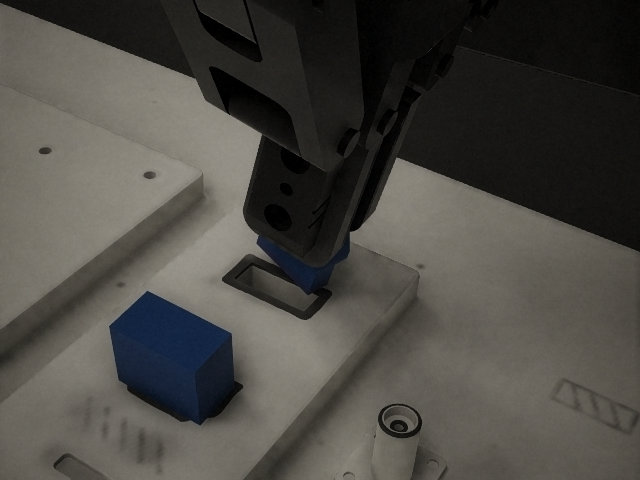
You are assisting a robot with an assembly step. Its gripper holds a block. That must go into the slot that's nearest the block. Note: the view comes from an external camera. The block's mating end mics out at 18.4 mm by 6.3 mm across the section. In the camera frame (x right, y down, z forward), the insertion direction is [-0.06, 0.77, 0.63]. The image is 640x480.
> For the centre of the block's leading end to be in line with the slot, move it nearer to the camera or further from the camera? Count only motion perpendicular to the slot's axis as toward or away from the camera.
nearer
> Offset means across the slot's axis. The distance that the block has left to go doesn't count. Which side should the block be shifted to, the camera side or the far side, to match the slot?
The camera side, 4.7 mm.
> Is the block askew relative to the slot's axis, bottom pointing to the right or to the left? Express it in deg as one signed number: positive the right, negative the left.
-11
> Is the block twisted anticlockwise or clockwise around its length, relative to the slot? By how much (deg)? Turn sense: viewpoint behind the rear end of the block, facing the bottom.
clockwise, 13°
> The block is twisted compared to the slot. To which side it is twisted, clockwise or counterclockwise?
Clockwise
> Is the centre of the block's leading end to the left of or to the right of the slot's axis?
right
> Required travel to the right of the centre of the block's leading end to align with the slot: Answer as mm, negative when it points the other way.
-3.0
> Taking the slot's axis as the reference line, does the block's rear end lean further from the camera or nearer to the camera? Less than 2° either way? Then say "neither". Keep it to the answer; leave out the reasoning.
nearer
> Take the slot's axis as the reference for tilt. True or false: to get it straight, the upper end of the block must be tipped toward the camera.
False
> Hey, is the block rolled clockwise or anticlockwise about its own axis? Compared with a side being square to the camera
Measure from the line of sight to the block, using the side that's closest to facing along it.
clockwise
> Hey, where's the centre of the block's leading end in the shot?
(291,263)
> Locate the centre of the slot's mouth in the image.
(277,286)
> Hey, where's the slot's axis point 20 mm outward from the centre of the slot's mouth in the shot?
(280,217)
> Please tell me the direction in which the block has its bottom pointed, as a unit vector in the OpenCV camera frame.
[-0.25, 0.67, 0.70]
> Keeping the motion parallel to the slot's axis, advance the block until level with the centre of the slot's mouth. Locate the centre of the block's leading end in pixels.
(290,273)
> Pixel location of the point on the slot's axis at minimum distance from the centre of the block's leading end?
(277,276)
